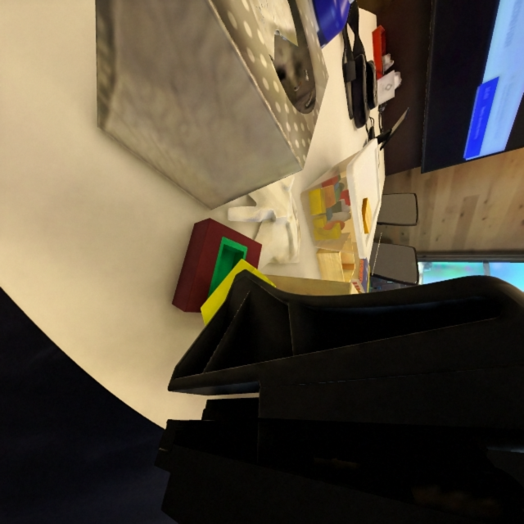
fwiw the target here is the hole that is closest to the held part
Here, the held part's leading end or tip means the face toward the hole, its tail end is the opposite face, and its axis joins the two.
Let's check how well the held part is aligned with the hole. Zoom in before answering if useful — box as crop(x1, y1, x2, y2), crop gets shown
crop(130, 180, 300, 350)
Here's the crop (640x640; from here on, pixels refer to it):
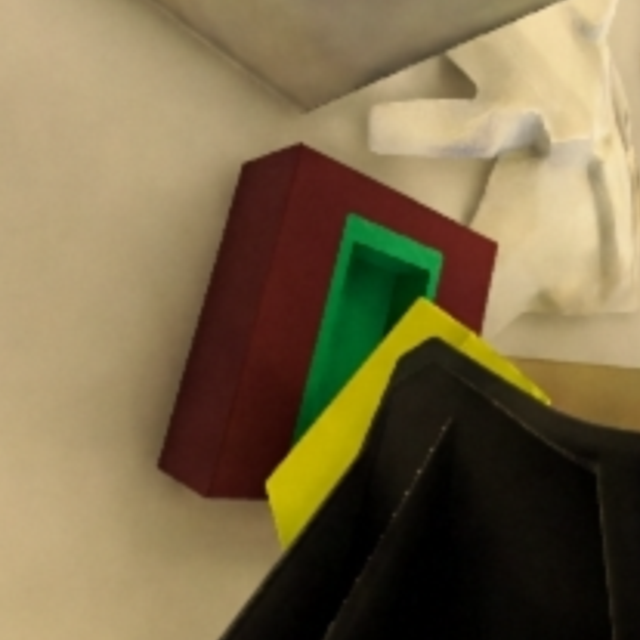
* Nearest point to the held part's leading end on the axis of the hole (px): (426, 356)

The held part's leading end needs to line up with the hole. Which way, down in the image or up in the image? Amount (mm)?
17.0 mm up

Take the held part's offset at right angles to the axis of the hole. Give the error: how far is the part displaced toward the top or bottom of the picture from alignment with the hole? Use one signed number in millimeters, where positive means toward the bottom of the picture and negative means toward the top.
+17.0 mm
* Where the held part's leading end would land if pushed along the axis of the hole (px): (334, 402)

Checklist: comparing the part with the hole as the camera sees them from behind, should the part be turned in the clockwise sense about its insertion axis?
No

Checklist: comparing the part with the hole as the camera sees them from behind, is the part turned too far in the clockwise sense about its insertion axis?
Yes
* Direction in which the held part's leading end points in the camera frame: [-0.48, -0.28, 0.83]
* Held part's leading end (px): (386, 415)

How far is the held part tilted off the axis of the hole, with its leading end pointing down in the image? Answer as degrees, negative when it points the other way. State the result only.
-19

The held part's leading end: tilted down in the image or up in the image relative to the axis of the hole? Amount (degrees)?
19° up
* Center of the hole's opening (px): (373, 350)
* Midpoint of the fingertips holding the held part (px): (467, 379)
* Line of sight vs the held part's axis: 32°

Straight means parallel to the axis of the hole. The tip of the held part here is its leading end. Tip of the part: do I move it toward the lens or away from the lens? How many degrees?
Toward the lens, 13°

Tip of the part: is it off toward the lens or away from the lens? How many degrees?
Away from the lens, 13°

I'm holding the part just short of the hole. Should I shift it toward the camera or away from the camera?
I should shift it away from the camera.

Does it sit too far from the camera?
No.
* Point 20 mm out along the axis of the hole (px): (414, 355)
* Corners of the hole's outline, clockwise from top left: (353, 240), (430, 271), (391, 454), (304, 445)
